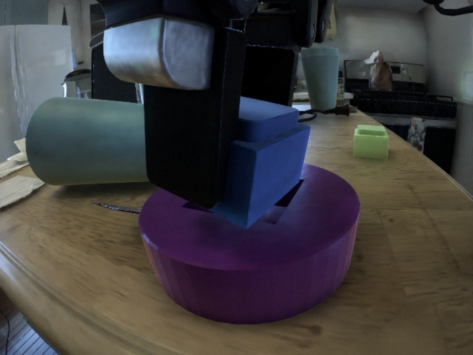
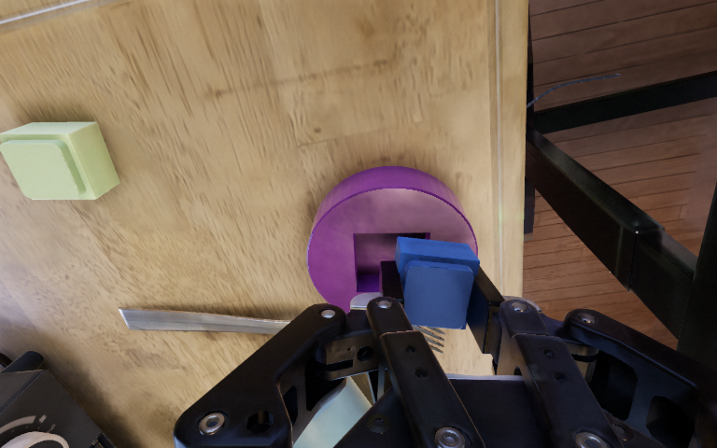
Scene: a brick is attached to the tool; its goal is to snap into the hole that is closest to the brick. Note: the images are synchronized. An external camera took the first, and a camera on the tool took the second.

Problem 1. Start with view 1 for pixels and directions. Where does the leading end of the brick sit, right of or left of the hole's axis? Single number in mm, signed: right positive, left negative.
-4.9

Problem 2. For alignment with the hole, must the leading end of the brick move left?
no

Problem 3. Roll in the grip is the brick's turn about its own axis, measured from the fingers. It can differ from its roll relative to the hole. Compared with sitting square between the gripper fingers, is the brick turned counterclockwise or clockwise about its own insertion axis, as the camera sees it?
Clockwise

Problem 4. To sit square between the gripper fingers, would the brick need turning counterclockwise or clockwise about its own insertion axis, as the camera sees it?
Counterclockwise

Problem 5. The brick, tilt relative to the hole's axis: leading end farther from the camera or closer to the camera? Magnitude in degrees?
7 degrees farther

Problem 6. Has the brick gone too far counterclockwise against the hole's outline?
No

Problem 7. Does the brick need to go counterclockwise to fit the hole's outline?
Yes

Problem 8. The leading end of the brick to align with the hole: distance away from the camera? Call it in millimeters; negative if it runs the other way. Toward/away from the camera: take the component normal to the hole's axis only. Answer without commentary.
15.5

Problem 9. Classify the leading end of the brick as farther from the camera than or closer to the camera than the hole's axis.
closer

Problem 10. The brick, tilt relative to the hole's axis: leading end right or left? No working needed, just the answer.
left
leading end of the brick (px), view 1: [231, 182]
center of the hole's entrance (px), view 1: [247, 192]
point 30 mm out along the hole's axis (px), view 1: [239, 113]
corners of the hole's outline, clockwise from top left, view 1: [180, 206], [229, 172], [304, 179], [276, 224]
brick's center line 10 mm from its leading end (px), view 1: [234, 151]
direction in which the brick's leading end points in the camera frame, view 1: [-0.09, 0.88, 0.46]
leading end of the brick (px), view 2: [427, 272]
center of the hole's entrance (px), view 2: [391, 264]
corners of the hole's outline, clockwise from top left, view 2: [353, 233], [430, 232], [426, 291], [356, 292]
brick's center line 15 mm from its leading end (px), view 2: [432, 287]
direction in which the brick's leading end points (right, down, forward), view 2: [0.02, -0.31, 0.95]
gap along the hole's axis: 11.1 mm
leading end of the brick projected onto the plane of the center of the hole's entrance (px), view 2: [424, 258]
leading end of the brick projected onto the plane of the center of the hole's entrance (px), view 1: [235, 213]
